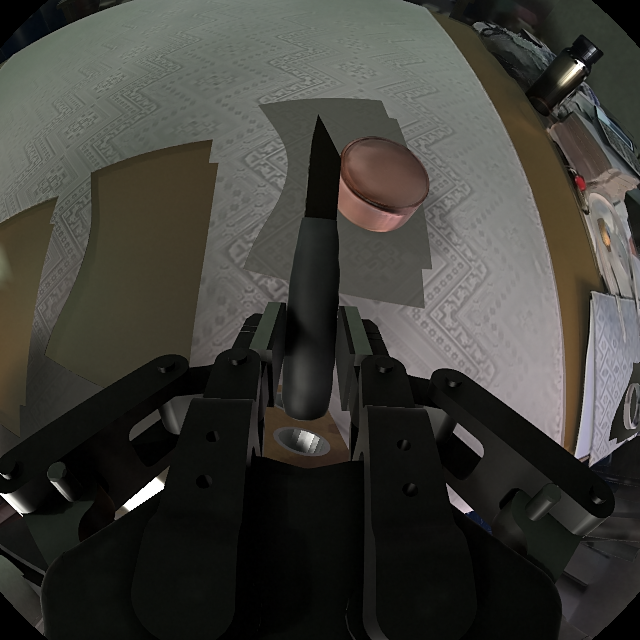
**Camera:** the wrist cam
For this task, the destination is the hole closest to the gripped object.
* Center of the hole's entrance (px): (302, 440)
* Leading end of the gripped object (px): (304, 417)
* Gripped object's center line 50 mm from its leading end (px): (314, 309)
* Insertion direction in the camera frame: [-0.31, 0.93, 0.18]
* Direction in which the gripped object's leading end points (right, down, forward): [-0.10, 0.97, 0.21]
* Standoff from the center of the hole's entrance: 11.6 mm
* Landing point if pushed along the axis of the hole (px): (297, 436)
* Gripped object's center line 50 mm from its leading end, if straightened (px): (341, 314)

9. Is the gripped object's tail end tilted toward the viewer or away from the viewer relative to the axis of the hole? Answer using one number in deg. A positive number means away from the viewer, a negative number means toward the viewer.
-2

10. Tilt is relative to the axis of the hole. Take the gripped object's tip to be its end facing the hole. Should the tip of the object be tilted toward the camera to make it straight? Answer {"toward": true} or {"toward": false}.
{"toward": true}

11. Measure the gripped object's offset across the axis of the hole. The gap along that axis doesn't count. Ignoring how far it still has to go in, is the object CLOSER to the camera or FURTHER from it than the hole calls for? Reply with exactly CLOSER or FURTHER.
FURTHER

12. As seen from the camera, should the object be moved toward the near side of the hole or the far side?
near

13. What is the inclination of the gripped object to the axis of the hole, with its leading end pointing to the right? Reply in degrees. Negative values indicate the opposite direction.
+13

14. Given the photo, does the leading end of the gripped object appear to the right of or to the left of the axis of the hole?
Left
